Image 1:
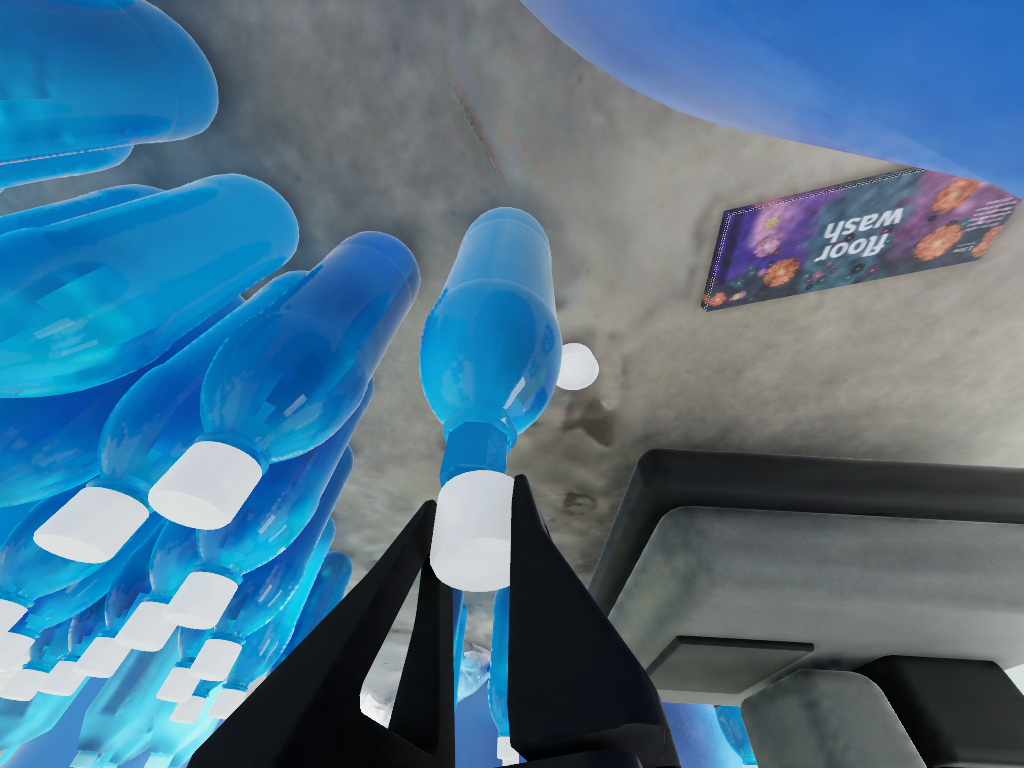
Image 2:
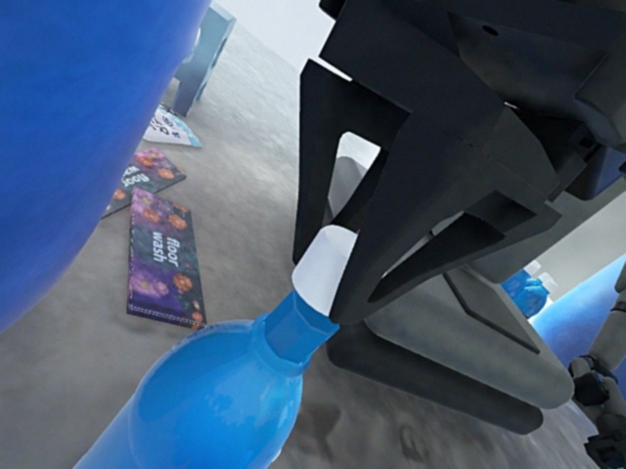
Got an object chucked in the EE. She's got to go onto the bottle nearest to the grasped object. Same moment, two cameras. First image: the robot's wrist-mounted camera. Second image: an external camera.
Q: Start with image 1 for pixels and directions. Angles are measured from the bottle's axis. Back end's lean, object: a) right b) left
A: a
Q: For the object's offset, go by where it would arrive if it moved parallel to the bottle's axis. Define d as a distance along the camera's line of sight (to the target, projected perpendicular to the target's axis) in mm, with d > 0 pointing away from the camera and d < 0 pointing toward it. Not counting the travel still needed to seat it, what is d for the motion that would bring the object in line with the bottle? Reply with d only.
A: 1
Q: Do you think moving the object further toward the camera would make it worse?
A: Yes
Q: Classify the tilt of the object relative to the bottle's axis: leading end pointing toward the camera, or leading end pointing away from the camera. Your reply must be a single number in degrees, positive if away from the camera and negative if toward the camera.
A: 7
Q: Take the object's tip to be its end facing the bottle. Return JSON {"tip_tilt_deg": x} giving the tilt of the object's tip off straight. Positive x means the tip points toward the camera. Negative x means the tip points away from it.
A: {"tip_tilt_deg": -7}
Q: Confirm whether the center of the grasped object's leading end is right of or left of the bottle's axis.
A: Right
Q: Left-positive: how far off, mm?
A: -4 mm
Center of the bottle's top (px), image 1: x=472, y=484
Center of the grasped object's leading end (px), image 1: x=482, y=501
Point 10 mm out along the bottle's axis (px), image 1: x=469, y=509
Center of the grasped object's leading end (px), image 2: x=324, y=291
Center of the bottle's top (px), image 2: x=316, y=309
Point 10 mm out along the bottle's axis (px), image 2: x=331, y=294
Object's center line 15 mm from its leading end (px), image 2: x=343, y=264
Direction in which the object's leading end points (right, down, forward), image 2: [-0.50, 0.78, 0.38]
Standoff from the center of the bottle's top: 0.7 cm
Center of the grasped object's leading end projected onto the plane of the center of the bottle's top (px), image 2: x=314, y=301
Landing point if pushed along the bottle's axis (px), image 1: x=484, y=484
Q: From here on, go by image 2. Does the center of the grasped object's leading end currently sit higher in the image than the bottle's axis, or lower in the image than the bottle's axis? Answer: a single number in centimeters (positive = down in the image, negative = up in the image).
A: -0.3
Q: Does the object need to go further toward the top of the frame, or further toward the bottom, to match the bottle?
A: Further toward the bottom
